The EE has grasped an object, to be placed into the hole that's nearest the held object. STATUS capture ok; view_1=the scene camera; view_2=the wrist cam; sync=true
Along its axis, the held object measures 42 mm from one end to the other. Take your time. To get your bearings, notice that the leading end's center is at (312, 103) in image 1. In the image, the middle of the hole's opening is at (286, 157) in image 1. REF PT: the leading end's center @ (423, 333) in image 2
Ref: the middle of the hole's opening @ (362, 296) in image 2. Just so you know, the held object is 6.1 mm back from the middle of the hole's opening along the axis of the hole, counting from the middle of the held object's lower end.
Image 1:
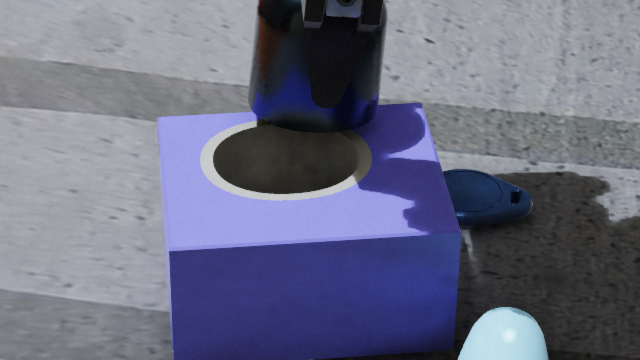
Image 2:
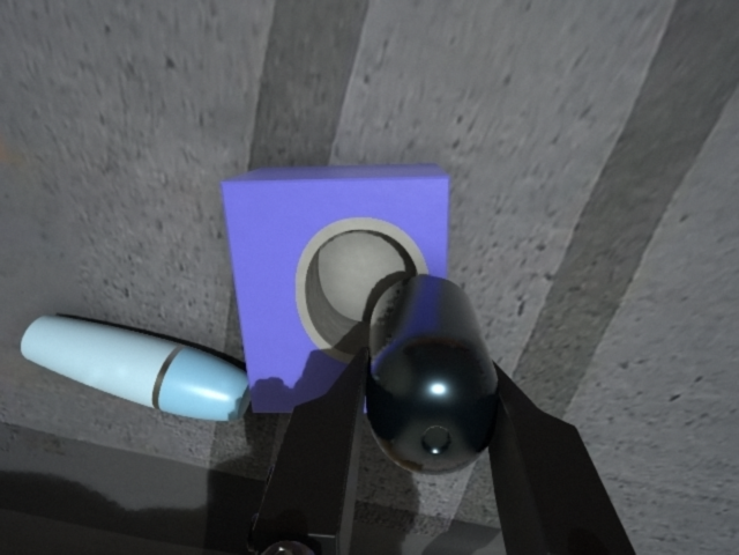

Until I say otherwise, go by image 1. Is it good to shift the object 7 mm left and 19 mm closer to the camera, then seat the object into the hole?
No. Swing the object's rear end 5° left, pivoting on its leading end. Then make that move, and slide it straight in.
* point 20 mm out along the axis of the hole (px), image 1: (286, 97)
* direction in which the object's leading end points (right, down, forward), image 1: [-0.09, 0.82, 0.56]
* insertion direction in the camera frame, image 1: [-0.01, 0.82, 0.57]
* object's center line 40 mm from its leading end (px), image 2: (435, 434)
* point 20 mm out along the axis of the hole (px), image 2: (357, 325)
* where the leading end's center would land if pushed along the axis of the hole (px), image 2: (422, 324)
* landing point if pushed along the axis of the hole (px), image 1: (312, 121)
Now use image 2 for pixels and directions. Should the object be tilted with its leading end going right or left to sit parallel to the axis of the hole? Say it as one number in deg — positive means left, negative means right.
0
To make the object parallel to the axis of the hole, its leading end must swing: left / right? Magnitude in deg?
0°
